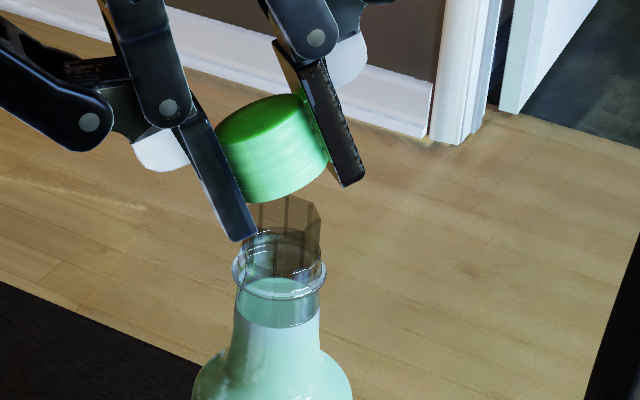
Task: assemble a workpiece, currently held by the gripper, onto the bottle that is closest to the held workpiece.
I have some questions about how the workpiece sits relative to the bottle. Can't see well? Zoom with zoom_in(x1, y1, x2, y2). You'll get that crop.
zoom_in(200, 80, 420, 300)
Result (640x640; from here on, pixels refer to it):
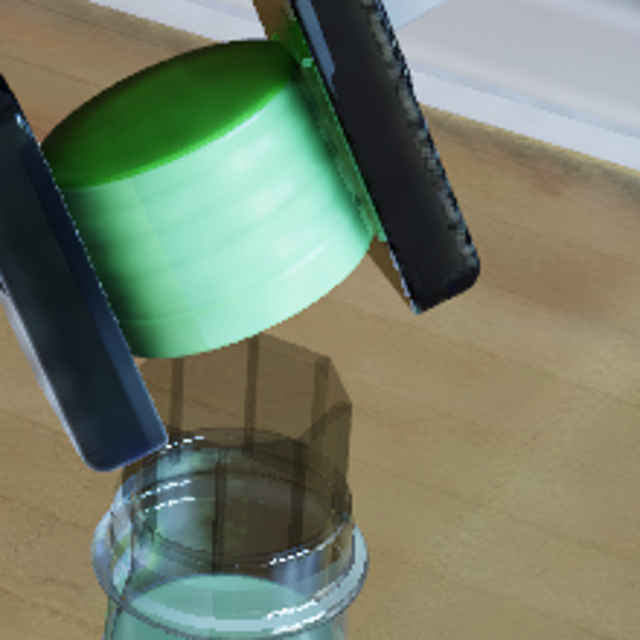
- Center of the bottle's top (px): [239, 390]
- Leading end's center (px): [241, 280]
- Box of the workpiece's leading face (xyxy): [109, 204, 375, 360]
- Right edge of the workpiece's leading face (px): [376, 229]
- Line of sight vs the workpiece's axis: 68°
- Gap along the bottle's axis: 11.9 mm
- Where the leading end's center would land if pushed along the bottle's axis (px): [235, 391]
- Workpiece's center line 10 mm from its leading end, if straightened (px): [246, 183]
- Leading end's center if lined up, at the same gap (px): [245, 279]
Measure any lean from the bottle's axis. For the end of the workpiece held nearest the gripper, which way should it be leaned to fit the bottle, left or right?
right
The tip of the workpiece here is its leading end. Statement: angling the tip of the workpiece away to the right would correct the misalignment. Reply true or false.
false
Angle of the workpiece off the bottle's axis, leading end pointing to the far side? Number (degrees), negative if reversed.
-8
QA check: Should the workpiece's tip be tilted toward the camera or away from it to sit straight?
The tip should be tilted 8° away from the camera.
